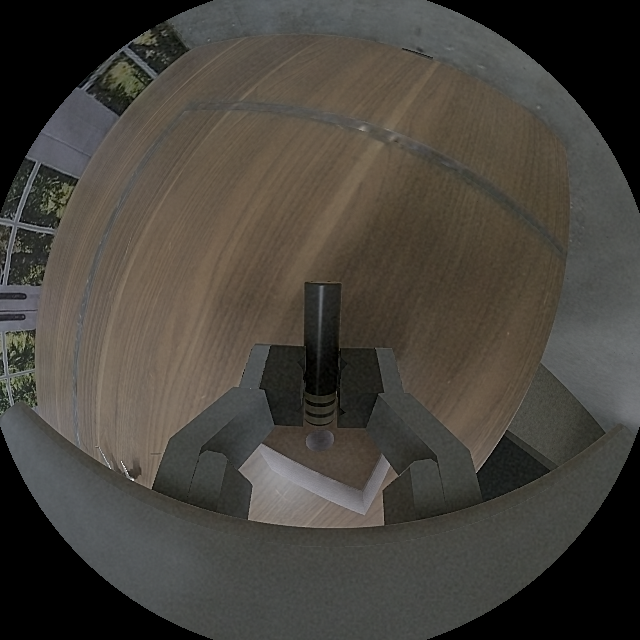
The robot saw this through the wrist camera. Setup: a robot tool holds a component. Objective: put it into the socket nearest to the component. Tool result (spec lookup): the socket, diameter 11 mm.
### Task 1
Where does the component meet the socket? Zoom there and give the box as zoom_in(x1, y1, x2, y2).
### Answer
zoom_in(230, 310, 410, 490)
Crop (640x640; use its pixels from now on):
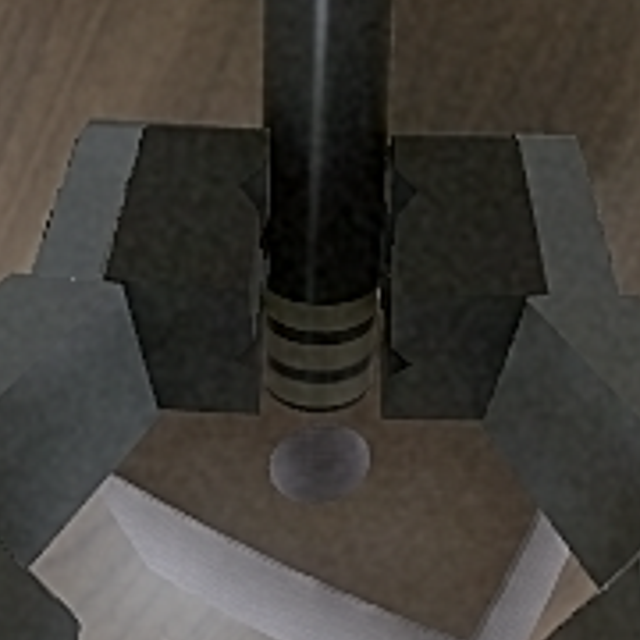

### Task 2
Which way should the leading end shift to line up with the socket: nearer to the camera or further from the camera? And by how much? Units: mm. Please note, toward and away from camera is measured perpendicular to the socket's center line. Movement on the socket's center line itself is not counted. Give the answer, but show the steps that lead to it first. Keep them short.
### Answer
Leading end at (316, 389), socket at (319, 462)
Gap along the axis ≈ 15.4 mm
Pushed straight in, it lands at (341, 478)
Its miss has a component of 21.2 px nearer to the camera
Scale that way ≈ 7.29 px/mm
Offset = 21.2 / 7.29 = 2.9 mm
=> Further, 2.9 mm

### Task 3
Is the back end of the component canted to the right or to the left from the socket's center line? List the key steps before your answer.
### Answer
Leading end at (316, 389)
30 mm back along its center line: (326, 84)
If it were straight, that would be at (245, 121)
The difference has a component of 91.1 px to the right
At about 13.17 px/mm, that's 91.1 / 13.17 = 6.9 mm
Its back end leans asin(6.9 / 30) = 13° that way, so its leading end points to the left
=> Right

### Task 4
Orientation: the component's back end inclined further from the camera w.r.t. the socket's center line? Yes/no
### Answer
Yes

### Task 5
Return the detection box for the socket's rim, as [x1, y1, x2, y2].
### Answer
[269, 423, 369, 503]

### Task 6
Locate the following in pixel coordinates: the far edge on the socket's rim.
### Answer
(309, 425)

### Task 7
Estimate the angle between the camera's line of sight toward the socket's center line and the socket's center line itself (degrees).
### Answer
36°

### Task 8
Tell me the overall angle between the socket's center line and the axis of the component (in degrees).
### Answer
16°
